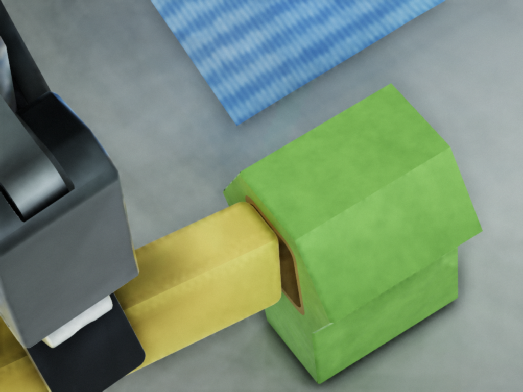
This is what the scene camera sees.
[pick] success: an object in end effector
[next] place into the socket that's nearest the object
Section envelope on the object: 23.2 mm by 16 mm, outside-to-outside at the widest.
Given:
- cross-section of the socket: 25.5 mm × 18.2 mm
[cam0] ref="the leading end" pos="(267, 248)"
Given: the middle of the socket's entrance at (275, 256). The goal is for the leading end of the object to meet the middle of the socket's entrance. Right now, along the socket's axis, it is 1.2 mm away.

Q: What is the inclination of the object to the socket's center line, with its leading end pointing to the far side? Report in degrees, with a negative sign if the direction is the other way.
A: 4.7
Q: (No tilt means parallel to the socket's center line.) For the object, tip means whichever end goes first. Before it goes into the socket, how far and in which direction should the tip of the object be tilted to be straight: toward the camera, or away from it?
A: 4.7° toward the camera
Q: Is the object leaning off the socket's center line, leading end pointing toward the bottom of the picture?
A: Yes
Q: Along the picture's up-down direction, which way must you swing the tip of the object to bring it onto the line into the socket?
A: Upward
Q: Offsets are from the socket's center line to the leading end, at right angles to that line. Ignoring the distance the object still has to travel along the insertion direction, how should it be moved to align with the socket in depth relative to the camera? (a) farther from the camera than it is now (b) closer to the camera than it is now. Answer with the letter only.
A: a
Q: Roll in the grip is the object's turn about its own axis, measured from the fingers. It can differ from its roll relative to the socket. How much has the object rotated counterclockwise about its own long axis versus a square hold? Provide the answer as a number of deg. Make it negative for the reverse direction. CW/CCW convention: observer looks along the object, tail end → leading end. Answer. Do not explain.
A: -10.6
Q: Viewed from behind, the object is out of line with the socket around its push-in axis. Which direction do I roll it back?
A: Clockwise
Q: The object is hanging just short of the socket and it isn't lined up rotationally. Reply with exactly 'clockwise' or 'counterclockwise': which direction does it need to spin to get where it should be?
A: clockwise
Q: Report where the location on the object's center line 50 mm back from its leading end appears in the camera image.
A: (72, 340)
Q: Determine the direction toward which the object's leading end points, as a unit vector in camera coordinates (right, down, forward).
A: [0.86, -0.40, 0.32]
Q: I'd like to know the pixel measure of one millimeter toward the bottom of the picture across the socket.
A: 4.4
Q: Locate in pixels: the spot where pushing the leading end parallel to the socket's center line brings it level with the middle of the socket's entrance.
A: (271, 246)
